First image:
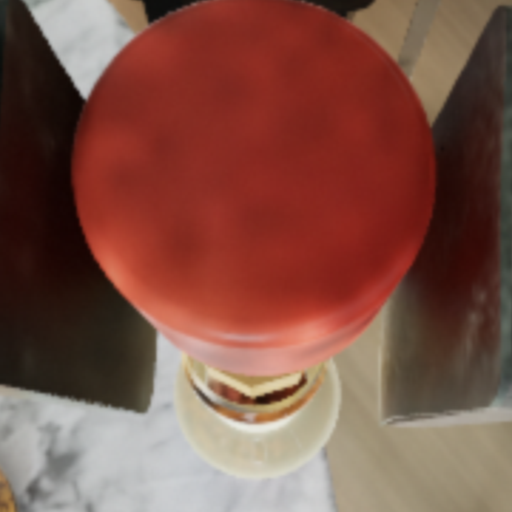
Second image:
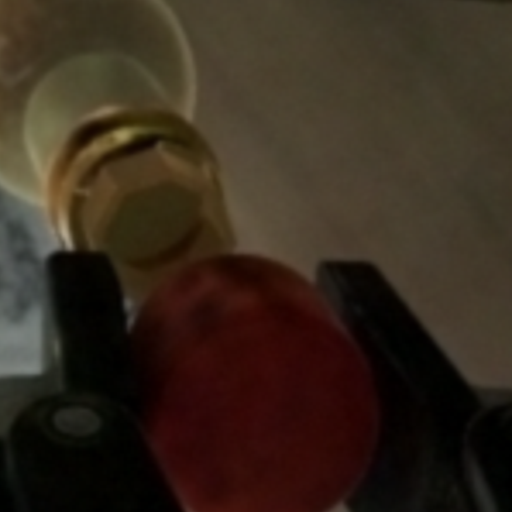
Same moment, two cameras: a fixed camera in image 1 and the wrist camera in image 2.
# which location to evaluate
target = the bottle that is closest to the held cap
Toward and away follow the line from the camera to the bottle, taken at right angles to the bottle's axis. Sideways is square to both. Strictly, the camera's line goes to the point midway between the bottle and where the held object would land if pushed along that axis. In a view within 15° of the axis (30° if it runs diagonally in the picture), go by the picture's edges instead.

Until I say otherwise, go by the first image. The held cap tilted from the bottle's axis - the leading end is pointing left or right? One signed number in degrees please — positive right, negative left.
1

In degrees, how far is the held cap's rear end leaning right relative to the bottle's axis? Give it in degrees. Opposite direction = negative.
-1

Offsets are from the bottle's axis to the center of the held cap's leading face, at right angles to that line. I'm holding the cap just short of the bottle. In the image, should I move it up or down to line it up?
up

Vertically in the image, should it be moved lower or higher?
Higher
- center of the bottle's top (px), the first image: [256, 320]
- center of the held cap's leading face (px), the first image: [260, 237]
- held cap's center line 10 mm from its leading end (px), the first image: [259, 183]
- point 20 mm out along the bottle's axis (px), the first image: [254, 271]
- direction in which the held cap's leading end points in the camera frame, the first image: [-0.02, 0.12, 0.99]
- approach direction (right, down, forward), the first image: [-0.03, 0.14, 0.99]
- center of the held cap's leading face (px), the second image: [232, 361]
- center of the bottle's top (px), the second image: [164, 240]
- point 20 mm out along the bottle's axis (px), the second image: [198, 300]
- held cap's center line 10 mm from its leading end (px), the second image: [256, 407]
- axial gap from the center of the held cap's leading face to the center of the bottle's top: 32.9 mm
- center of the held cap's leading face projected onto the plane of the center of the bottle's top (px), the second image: [169, 252]
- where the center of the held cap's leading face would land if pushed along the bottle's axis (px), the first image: [262, 331]

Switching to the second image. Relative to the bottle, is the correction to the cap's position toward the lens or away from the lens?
Toward the lens

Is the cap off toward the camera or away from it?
away
